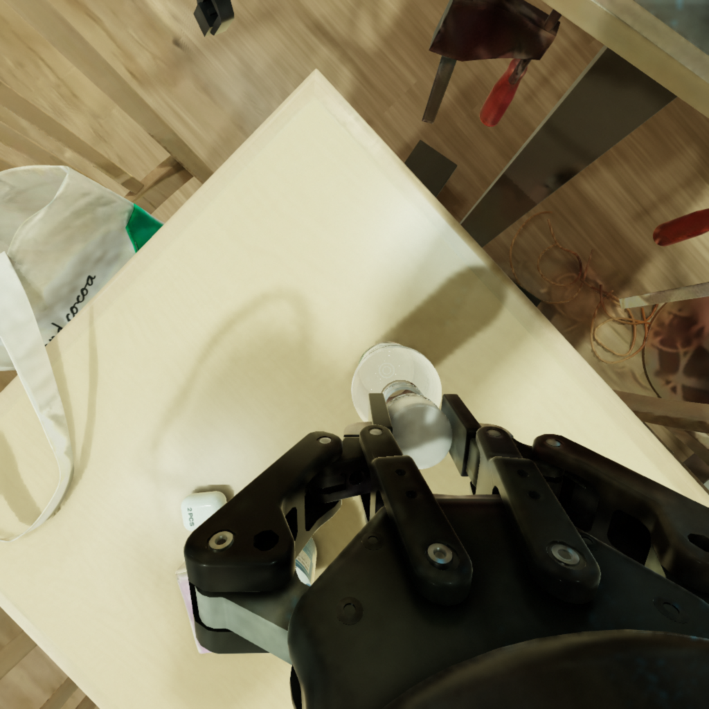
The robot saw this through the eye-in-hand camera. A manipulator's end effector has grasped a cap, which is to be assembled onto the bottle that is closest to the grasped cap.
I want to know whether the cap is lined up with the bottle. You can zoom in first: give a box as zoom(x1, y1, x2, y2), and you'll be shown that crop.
zoom(350, 360, 480, 490)
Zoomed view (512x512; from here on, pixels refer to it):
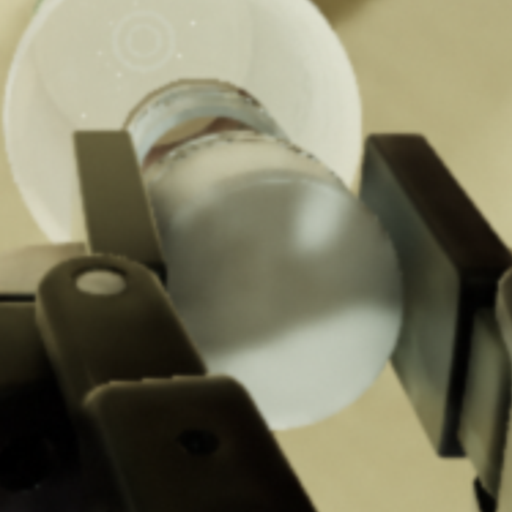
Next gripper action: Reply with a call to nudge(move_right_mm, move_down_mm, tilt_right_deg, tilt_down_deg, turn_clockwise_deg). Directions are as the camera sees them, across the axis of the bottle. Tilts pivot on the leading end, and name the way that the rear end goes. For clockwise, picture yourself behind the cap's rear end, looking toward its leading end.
nudge(-1.1, -3.9, -3, 3, 0)
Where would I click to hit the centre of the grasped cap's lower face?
[237, 256]
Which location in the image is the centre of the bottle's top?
[212, 190]
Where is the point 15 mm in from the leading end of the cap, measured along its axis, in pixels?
[260, 283]
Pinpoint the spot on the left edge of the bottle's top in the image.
[124, 189]
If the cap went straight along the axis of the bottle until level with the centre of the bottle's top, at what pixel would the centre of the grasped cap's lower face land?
[219, 217]
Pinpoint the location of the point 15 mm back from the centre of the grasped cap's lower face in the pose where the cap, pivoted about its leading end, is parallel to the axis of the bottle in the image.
[252, 290]
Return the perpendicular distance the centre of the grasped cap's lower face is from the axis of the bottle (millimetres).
4
